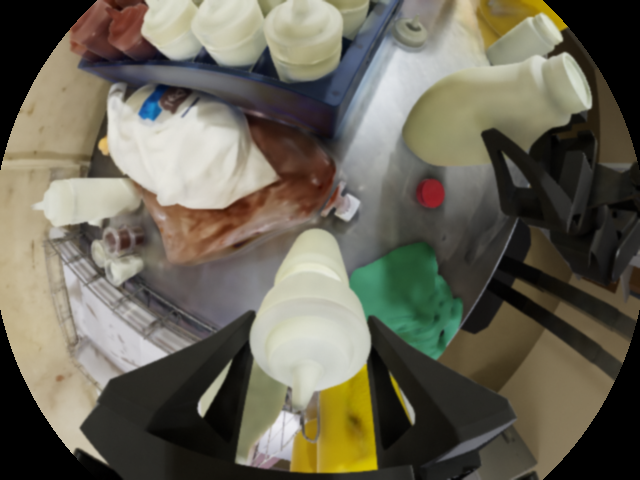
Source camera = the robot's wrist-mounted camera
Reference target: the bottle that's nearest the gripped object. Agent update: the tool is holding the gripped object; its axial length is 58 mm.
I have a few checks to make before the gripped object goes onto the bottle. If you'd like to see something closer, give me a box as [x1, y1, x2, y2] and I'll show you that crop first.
[210, 170, 470, 430]
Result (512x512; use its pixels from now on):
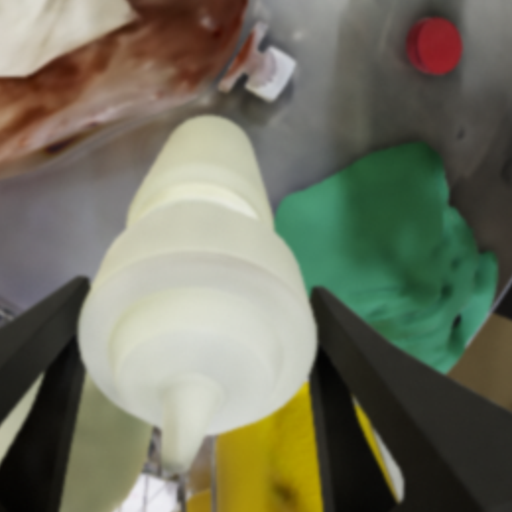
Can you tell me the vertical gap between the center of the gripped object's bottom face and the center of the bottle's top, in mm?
31.7
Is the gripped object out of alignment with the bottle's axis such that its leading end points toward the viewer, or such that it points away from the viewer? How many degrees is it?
0.2 degrees toward
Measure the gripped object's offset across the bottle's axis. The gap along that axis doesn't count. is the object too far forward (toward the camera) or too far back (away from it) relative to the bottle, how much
too far forward, 7.5 mm
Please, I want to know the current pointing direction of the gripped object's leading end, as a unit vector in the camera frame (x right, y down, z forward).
[0.00, -0.20, 0.98]
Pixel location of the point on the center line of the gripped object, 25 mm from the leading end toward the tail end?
(195, 360)
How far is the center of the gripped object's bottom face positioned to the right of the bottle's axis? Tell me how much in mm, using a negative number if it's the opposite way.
+2.2
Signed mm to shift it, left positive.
2.2 mm
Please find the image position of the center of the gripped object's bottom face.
(200, 299)
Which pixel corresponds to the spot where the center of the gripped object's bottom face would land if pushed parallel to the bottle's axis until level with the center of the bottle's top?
(204, 248)
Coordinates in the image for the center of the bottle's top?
(195, 267)
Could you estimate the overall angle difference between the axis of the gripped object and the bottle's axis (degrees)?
0.5
